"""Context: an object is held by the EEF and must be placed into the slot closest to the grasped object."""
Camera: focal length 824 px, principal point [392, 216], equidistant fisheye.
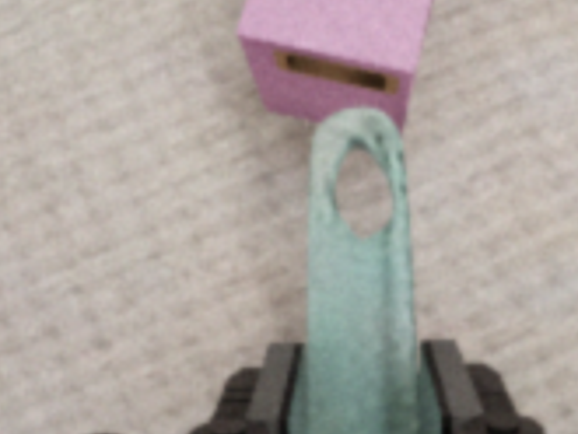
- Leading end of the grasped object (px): [357, 111]
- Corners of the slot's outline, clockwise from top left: [285, 53], [386, 76], [385, 91], [289, 69]
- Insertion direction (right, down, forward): [0.22, -0.96, 0.17]
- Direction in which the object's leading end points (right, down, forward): [-0.03, -0.99, 0.15]
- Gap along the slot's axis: 8.3 mm
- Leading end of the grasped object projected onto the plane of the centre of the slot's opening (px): [367, 74]

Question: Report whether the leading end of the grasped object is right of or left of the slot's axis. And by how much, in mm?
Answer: Right, 6.3 mm

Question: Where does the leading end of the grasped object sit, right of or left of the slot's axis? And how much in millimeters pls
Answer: Right, 6.3 mm

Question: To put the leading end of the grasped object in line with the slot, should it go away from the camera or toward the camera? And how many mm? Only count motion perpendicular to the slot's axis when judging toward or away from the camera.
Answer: Unclear from this view: somewhere between 1.0 mm toward and 9.0 mm away. I'd look again from closer, or from another side.

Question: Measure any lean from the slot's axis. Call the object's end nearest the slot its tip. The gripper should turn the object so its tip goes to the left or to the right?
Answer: So the tip goes to the right.

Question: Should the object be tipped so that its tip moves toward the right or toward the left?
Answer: Its tip should move toward the right.
